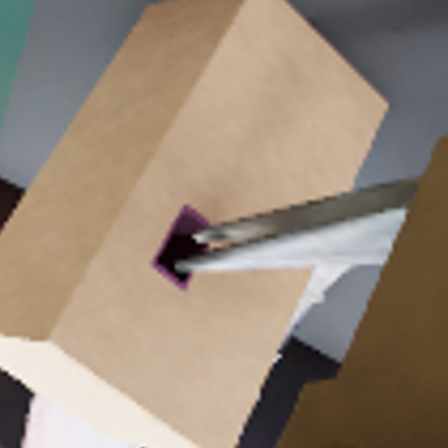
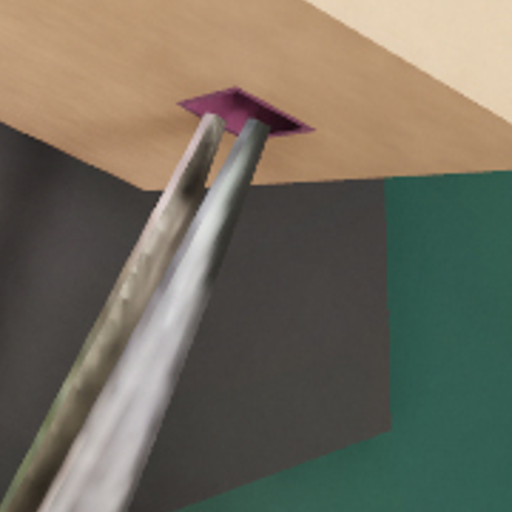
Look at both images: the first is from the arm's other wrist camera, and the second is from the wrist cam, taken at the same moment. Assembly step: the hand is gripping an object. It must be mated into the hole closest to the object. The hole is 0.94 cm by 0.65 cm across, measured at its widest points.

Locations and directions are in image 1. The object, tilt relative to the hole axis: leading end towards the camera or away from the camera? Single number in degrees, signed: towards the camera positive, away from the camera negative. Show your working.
If it were straight, the object would be seen about 35° from end-on
It's seen about 39° from end-on
Its rear end leans 39 - 35 = 4° away from the camera, so its leading end points towards the camera
Answer: 4
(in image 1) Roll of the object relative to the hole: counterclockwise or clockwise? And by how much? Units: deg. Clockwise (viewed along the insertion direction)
Clockwise, 11 degrees
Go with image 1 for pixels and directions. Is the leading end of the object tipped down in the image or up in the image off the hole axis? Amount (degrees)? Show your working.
Leading end at x=187, y=249
30 mm back along its center line: x=325, y=230
If it were straight, that would be at x=316, y=252
The difference has a component of 22.8 px up in the image
At about 7.66 px/mm, that's 22.8 / 7.66 = 3.0 mm
Its rear end leans asin(3.0 / 30) = 6° that way, so its leading end points down in the image
Answer: Down, 6 degrees
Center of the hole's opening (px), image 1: x=184, y=246
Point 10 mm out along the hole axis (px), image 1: x=223, y=247
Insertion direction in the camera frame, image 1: [-0.66, 0.19, 0.73]
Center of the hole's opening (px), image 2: x=241, y=116
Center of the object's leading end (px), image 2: x=237, y=119
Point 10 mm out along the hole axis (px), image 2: x=197, y=230
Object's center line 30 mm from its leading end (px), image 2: x=84, y=461
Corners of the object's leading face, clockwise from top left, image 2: x=205, y=110, x=256, y=118, x=272, y=128, x=220, y=119
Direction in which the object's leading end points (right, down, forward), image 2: [0.41, -0.91, 0.02]
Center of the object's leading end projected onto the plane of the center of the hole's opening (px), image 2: x=239, y=113
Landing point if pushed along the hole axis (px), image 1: x=185, y=249
